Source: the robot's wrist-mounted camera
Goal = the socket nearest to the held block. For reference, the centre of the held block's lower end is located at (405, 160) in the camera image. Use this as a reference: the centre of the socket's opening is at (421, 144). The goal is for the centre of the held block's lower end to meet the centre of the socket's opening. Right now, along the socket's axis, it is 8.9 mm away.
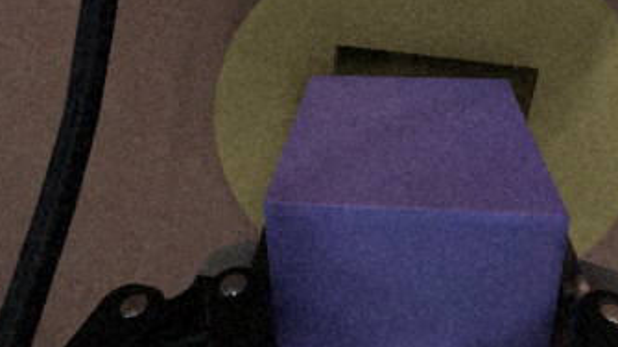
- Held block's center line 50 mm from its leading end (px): (408, 284)
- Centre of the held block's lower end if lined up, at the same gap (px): (423, 159)
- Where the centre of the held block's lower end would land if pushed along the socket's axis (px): (405, 145)
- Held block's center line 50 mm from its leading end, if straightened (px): (408, 283)

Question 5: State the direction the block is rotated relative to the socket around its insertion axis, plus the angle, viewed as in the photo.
counterclockwise, 7°

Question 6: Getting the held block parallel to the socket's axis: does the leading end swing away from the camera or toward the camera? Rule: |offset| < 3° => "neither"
neither

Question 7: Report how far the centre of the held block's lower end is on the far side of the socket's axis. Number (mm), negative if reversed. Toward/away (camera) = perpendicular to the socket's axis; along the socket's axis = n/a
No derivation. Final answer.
0
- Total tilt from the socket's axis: 0°
